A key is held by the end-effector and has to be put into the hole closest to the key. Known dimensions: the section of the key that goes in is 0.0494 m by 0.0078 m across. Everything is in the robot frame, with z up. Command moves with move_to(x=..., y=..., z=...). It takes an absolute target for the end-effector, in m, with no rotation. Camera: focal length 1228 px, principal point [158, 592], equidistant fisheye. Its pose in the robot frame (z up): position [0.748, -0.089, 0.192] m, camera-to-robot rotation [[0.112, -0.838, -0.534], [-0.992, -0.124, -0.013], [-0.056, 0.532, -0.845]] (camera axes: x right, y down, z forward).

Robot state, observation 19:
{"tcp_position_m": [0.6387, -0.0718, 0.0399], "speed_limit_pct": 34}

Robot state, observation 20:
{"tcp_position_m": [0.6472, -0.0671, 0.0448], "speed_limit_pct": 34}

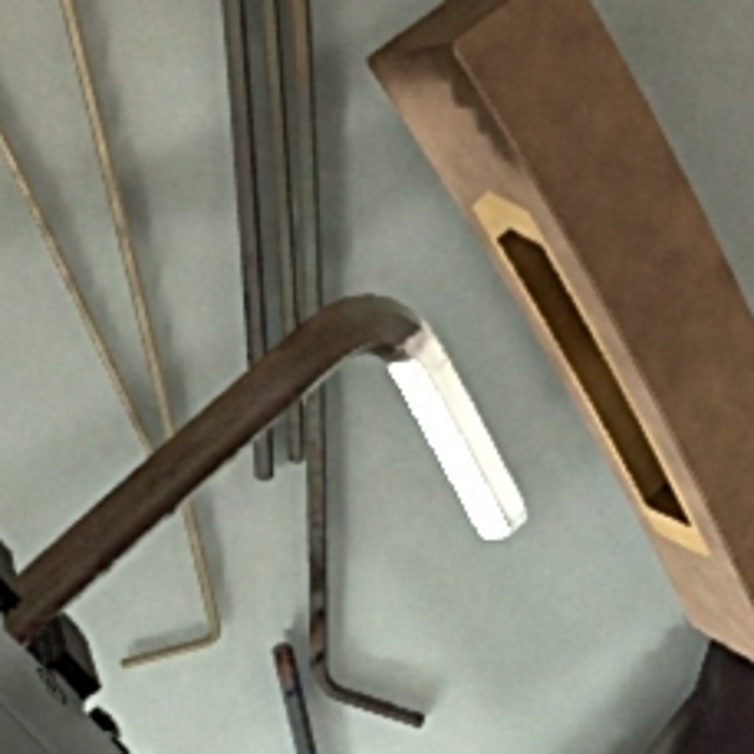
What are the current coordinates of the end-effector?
[0.6472, -0.0671, 0.0448]

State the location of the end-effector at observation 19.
[0.6387, -0.0718, 0.0399]
